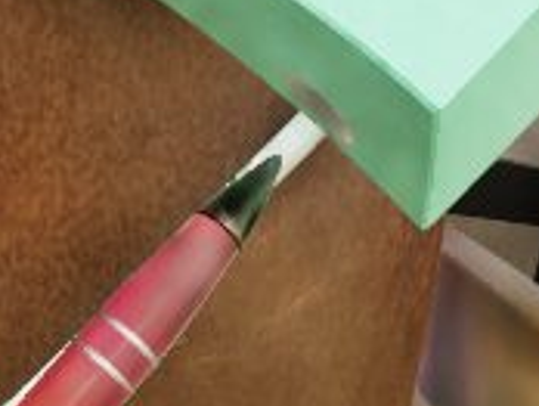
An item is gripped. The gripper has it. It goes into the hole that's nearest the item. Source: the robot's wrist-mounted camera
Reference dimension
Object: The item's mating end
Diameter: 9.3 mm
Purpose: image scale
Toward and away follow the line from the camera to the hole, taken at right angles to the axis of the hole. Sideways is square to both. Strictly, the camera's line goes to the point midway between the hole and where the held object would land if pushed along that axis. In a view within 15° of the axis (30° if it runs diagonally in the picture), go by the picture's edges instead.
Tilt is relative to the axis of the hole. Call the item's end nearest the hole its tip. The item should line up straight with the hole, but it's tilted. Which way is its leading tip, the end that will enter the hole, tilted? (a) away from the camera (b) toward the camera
a
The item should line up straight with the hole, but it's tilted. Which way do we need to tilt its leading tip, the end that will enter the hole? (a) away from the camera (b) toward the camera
b
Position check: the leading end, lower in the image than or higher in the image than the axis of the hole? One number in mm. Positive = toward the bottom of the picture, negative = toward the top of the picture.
0.5
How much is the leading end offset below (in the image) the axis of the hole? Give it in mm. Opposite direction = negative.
0.5
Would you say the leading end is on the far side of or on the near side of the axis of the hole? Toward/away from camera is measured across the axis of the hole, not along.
Far side
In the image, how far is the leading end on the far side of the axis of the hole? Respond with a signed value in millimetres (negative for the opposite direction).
4.6
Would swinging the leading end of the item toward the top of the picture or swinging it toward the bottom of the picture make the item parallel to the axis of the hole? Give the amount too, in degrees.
5° down
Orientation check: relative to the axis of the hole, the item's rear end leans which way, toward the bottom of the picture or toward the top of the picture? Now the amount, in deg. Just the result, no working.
5° down
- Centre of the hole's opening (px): [321, 110]
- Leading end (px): [282, 153]
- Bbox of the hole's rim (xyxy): [289, 77, 352, 142]
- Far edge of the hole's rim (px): [314, 116]
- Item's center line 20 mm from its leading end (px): [203, 249]
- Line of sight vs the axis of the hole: 76°
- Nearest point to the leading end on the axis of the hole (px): [283, 147]
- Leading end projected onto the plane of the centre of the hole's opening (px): [318, 117]
